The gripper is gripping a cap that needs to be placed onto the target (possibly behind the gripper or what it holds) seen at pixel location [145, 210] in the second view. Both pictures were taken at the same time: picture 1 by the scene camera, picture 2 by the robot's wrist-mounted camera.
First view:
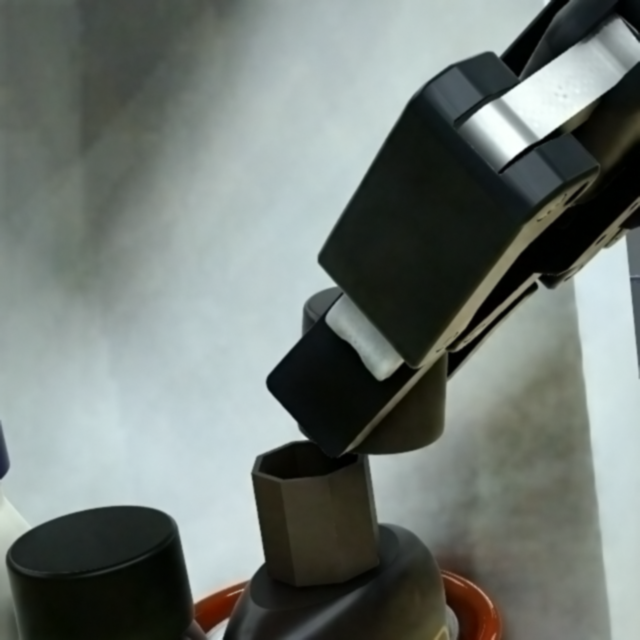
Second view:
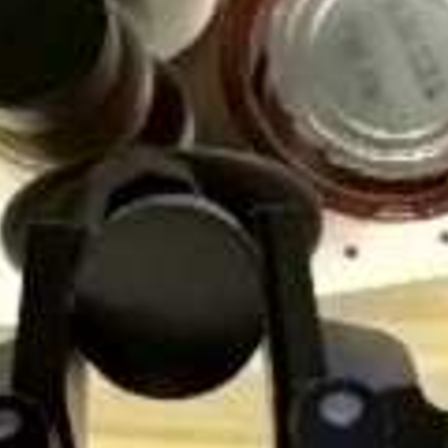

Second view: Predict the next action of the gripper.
Swing the cap's top 3° left and 9° toward the top of the picture, pivoting on its lower end. Shift the cap 0.0049 m left and 0.0132 m toward the top of the picture. Then slide it straight on.
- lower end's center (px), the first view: [370, 426]
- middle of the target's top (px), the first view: [309, 458]
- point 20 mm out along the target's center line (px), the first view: [295, 368]
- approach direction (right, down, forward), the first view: [0.14, 0.95, 0.28]
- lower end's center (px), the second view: [170, 281]
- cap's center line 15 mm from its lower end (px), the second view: [169, 292]
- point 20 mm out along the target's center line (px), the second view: [134, 195]
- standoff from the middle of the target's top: 0.0064 m
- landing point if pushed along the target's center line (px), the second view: [173, 283]
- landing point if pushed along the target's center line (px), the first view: [375, 455]
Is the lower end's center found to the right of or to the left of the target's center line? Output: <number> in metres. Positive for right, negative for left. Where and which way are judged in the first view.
0.0135
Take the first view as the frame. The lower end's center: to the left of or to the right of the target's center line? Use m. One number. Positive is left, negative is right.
-0.0135
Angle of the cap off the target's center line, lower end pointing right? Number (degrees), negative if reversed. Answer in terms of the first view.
-9
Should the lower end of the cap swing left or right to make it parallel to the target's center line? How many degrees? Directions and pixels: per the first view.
9° right
